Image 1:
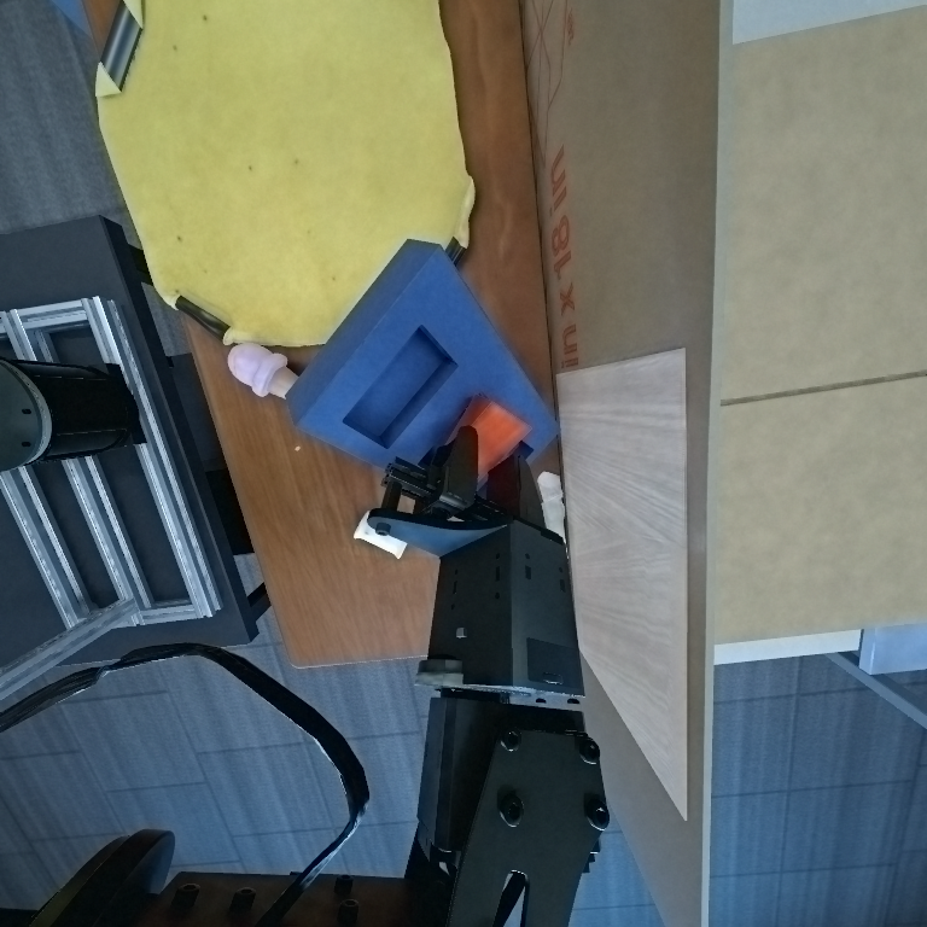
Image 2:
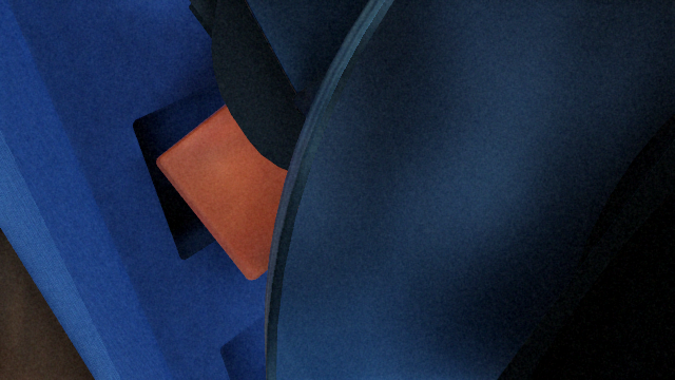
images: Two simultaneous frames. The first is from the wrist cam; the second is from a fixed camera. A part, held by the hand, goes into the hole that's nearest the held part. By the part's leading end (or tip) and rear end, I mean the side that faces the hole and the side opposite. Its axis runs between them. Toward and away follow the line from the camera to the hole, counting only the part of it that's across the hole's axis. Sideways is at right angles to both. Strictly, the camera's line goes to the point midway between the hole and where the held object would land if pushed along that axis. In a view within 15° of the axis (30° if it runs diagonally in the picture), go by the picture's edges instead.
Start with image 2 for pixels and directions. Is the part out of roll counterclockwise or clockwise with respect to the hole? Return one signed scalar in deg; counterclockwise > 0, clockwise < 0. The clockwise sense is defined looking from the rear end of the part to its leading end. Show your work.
Across its leading end, its midline runs from (251, 82) to (335, 192)
Matched to the hole, that would run from (260, 77) to (327, 198)
So it's rolled about 10° counterclockwise
Answer: 10

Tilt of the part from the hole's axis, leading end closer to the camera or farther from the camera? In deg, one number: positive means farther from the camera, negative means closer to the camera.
11

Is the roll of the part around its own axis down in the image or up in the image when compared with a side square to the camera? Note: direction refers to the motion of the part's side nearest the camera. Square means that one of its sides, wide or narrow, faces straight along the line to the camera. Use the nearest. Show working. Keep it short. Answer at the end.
Across its leading end, its midline runs from (251, 82) to (335, 192)
Square to the camera, that would run from (263, 75) to (324, 200)
So it's rolled about 14° down in the image
Answer: down

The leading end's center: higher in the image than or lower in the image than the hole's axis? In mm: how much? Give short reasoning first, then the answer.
Leading end at (294, 138), hole at (269, 134)
Gap along the axis ≈ 8.2 mm
Pushed straight in, it lands at (270, 134)
Its miss has a component of 0.3 px down in the image
Scale that way ≈ 4.57 px/mm
Offset = 0.3 / 4.57 = 0.1 mm
Answer: 0.1 mm lower
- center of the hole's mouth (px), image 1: (462, 439)
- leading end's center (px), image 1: (469, 446)
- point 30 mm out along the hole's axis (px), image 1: (489, 466)
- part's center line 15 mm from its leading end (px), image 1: (477, 454)
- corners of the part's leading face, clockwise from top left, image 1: (475, 393), (512, 417), (464, 493), (425, 475)
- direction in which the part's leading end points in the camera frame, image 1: [-0.28, -0.36, 0.89]
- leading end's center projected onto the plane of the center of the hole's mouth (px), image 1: (462, 439)
